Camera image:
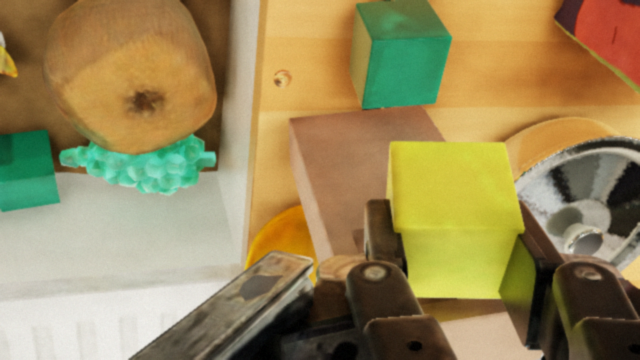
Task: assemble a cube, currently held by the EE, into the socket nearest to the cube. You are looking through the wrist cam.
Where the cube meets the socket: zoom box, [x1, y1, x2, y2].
[250, 0, 610, 360]
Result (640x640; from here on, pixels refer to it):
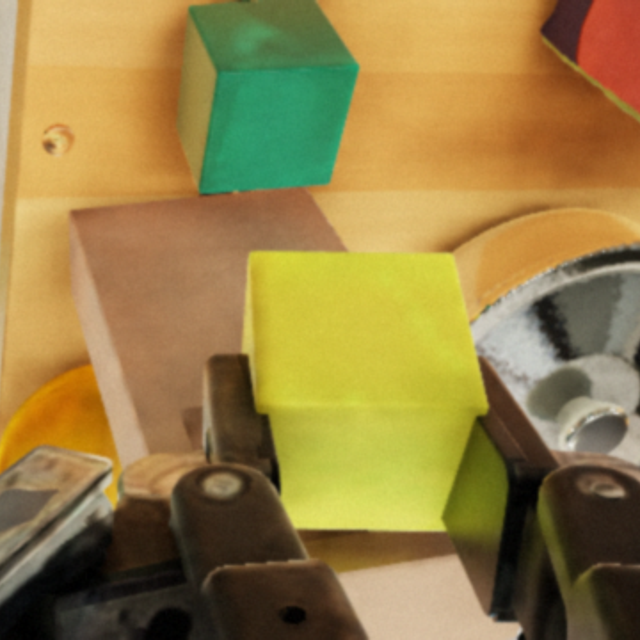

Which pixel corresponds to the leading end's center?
(337, 451)

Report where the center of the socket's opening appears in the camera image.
(303, 461)

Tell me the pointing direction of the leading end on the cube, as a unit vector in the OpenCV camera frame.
[0.03, 0.68, 0.73]

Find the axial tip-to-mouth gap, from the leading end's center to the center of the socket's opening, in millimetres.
8 mm

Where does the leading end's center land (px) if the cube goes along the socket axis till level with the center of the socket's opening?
(332, 487)

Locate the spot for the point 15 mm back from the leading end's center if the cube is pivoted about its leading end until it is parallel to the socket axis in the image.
(348, 377)

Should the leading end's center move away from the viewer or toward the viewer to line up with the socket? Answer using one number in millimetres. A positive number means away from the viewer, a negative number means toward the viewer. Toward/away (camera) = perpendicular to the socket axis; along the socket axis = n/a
5

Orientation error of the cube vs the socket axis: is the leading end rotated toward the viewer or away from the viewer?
away

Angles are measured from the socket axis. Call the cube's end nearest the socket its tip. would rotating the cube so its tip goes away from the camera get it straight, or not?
no

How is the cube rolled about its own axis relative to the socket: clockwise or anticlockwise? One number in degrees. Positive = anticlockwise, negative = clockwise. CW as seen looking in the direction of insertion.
-14

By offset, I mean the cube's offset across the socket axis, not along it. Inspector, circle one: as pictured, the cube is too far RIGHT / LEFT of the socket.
Right

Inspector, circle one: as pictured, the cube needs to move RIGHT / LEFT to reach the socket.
Left

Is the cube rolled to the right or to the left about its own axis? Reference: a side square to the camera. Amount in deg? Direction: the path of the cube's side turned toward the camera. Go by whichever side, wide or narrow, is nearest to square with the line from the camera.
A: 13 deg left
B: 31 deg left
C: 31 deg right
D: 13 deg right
D
